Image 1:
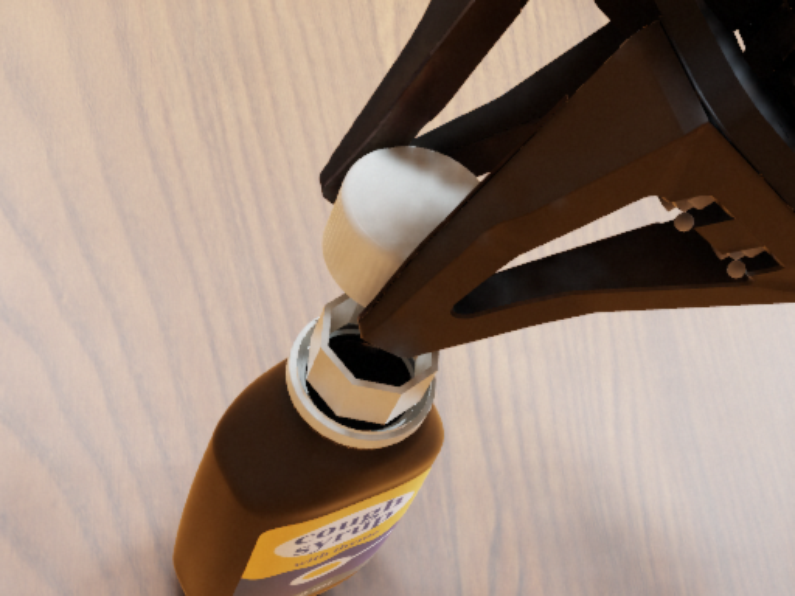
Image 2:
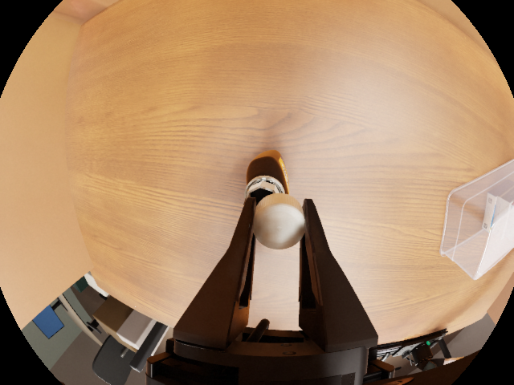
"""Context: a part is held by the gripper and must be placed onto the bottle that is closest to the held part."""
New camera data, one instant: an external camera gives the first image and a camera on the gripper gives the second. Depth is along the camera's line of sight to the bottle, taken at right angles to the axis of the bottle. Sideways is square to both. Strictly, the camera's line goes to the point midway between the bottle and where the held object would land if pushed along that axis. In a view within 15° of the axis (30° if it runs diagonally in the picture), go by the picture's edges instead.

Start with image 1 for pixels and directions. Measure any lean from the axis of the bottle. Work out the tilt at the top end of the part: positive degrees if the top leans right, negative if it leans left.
-2°
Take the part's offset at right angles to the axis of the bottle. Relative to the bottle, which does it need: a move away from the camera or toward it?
toward
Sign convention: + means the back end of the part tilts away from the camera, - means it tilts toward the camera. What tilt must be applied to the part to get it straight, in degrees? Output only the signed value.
-3
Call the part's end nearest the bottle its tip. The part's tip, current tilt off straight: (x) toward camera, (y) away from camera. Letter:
x
